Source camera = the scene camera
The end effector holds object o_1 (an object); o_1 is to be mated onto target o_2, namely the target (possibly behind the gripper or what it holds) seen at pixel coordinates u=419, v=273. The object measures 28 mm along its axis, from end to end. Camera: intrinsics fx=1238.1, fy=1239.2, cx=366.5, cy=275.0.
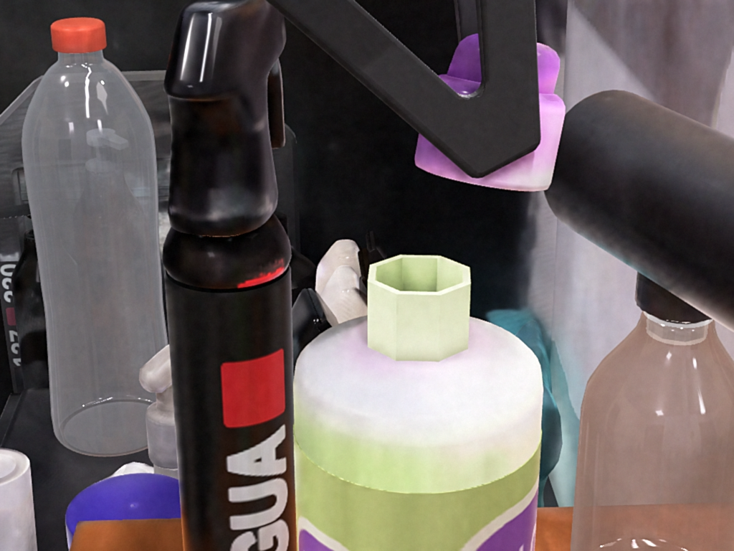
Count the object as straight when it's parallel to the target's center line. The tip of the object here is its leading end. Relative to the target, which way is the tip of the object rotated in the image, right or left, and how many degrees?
Left, 9 degrees

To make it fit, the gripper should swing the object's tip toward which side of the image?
Right

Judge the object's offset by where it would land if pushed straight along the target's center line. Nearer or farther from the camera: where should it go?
nearer

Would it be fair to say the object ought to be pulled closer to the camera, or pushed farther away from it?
pulled

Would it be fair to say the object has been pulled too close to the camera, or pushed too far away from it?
pushed

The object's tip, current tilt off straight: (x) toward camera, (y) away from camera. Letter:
x

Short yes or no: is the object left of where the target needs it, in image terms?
No
